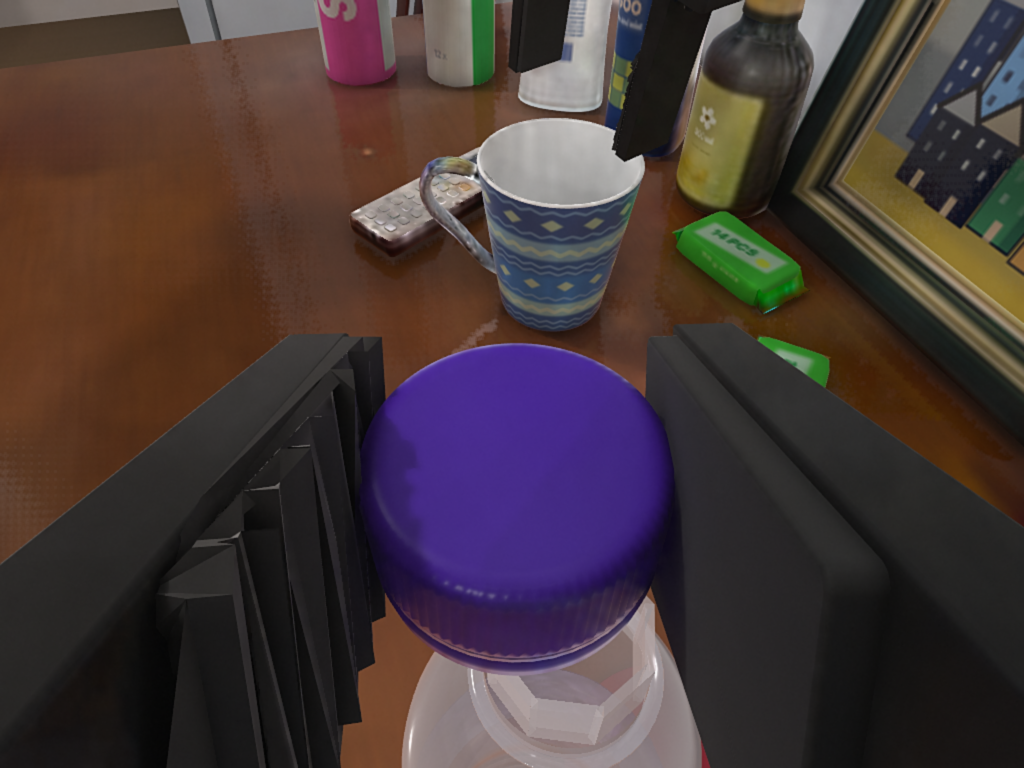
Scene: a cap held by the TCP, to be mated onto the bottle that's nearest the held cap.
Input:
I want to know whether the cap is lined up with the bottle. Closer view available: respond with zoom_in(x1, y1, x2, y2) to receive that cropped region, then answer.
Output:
zoom_in(260, 238, 790, 768)
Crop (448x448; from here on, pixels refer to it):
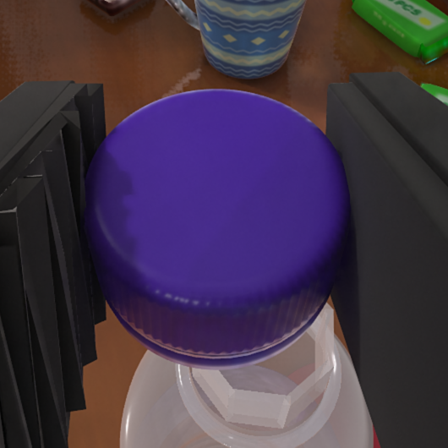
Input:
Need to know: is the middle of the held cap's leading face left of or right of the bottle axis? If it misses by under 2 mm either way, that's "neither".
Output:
Left
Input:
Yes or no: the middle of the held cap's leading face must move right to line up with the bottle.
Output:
Yes
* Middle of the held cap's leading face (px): (216, 254)
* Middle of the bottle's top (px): (264, 328)
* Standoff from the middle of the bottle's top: 28 mm
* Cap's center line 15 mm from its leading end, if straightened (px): (218, 186)
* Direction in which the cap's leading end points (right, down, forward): [0.00, 0.67, 0.75]
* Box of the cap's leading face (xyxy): [100, 163, 332, 371]
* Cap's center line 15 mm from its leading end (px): (216, 186)
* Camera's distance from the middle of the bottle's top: 10.7 cm
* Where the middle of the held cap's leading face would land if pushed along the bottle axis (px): (213, 341)
